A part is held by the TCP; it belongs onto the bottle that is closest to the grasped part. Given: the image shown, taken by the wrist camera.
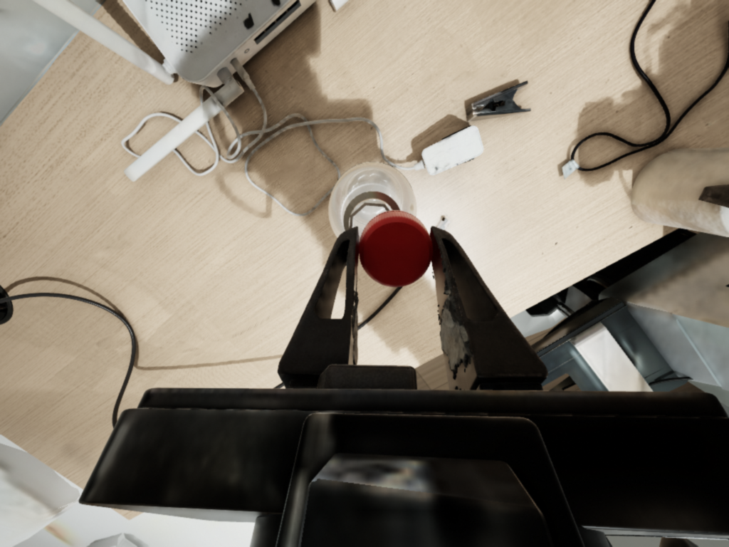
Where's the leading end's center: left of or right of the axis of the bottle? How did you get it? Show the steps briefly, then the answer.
Leading end at (394, 244), bottle at (372, 227)
Gap along the axis ≈ 18.7 mm
Pushed straight on, it lands at (391, 235)
Its miss has a component of 18.7 px right
Scale that way ≈ 1.94 px/mm
Offset = 18.7 / 1.94 = 9.6 mm
Answer: right
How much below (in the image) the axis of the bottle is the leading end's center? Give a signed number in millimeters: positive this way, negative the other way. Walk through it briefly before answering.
Leading end at (394, 244), bottle at (372, 227)
Gap along the axis ≈ 18.7 mm
Pushed straight on, it lands at (391, 235)
Its miss has a component of 8.3 px down in the image
Scale that way ≈ 1.92 px/mm
Offset = 8.3 / 1.92 = 4.3 mm
Answer: 4.3
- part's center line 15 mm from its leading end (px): (395, 253)
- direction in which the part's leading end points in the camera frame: [0.05, -0.35, 0.94]
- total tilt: 2°
